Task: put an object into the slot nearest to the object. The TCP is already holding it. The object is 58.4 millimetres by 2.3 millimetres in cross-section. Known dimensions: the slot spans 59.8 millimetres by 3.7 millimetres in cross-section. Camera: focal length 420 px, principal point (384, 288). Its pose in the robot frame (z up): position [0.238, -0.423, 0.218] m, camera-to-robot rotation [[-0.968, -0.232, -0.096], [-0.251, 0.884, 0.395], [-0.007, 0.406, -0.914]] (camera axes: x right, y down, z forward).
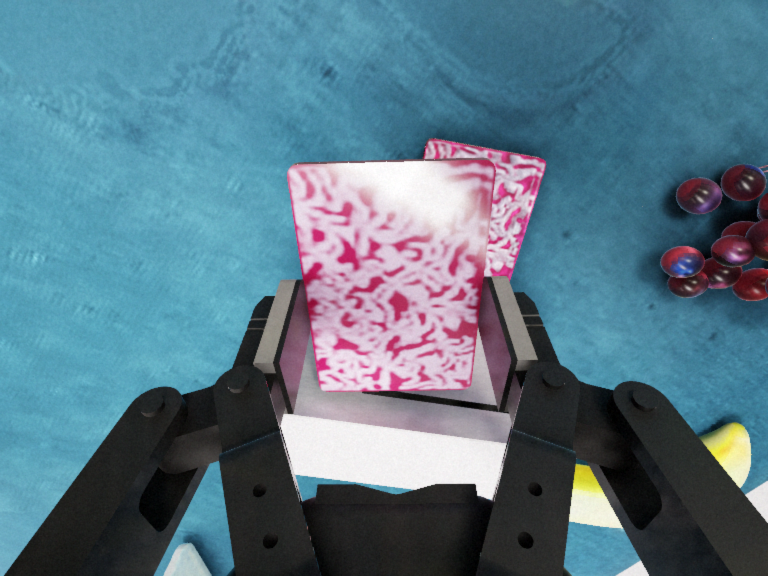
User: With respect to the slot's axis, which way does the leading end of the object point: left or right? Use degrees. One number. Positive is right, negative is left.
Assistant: 9

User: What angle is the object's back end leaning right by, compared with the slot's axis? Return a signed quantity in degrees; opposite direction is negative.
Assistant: -9

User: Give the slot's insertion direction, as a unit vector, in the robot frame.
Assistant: [-0.09, 1.00, 0.00]

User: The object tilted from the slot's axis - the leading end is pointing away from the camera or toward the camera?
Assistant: away

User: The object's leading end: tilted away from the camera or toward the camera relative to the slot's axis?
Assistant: away

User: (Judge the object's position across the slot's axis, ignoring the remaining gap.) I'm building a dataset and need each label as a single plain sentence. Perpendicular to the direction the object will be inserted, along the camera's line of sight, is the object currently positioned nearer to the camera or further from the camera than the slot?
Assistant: It is positioned nearer to the camera.

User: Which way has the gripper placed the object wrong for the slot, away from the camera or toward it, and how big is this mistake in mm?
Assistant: Toward the camera, 12.5 mm.

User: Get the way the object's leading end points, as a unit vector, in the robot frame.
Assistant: [-0.27, 0.95, -0.15]

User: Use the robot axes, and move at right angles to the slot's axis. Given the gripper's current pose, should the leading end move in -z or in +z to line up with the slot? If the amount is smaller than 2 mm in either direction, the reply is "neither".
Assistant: -z
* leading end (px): (395, 388)
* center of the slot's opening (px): (445, 401)
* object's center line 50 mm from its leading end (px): (392, 279)
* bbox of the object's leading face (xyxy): [321, 385, 468, 391]
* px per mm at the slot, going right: 2.4
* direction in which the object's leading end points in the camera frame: [0.03, 0.84, 0.54]
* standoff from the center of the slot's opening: 8.4 mm
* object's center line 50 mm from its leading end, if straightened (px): (420, 271)
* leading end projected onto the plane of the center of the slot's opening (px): (391, 405)
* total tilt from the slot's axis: 14°
